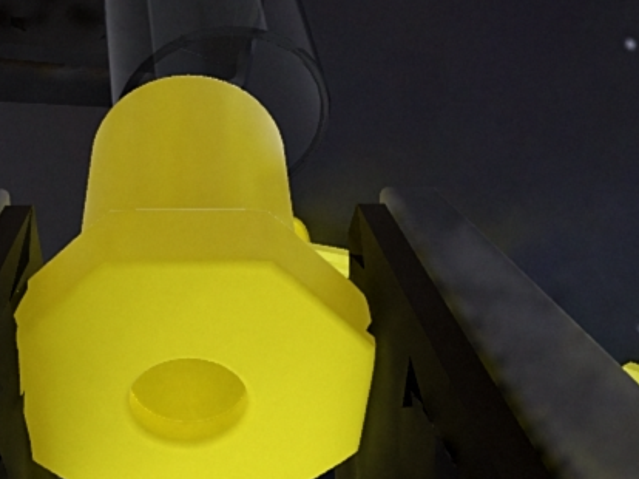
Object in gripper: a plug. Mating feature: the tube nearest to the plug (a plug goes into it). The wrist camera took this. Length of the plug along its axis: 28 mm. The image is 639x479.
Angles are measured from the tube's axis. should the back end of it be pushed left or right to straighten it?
right
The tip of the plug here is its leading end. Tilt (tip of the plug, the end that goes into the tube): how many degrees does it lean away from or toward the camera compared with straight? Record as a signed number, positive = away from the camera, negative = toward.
8.2°
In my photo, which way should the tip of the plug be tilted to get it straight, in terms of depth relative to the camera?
Toward the camera
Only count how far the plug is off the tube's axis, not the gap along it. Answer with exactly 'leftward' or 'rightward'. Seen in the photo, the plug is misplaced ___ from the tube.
leftward
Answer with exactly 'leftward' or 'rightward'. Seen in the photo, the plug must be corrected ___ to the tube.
rightward
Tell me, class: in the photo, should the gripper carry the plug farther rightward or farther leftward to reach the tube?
It should carry it farther rightward.
